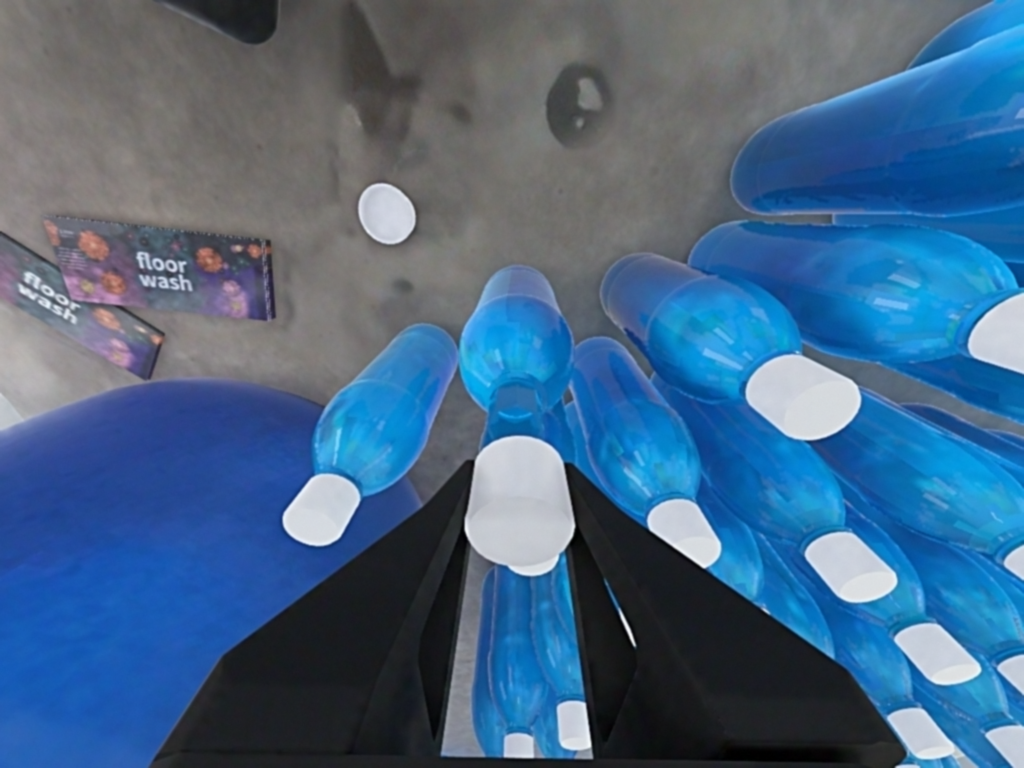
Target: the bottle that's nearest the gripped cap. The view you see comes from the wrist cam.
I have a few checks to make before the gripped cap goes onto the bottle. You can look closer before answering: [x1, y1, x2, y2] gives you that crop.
[420, 320, 630, 530]
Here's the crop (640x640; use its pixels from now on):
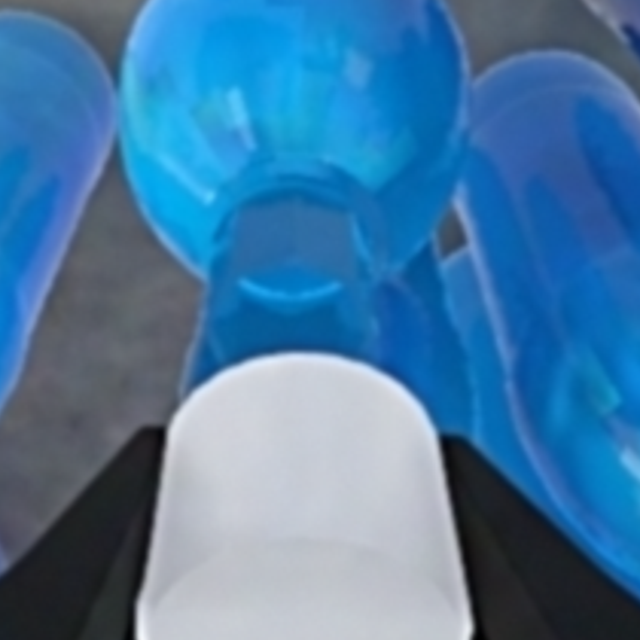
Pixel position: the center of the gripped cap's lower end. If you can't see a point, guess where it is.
(301, 465)
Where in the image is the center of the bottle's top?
(289, 331)
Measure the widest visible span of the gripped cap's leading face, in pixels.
276 px
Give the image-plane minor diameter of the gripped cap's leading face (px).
211 px
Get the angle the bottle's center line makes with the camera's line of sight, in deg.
35°
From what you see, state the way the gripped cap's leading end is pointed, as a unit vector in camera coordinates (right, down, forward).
[0.01, -0.46, 0.89]
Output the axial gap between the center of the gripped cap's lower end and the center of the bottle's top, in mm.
34.1 mm
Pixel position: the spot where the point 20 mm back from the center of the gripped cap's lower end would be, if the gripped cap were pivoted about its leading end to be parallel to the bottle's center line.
(300, 614)
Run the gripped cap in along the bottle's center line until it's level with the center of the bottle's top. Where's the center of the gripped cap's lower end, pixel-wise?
(302, 297)
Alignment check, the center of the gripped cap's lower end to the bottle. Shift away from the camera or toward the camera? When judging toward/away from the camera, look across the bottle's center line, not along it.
Away
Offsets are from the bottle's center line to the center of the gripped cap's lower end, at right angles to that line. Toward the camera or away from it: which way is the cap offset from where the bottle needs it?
Toward
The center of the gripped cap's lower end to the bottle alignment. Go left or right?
Left
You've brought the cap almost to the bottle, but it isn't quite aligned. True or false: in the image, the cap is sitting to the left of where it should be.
False
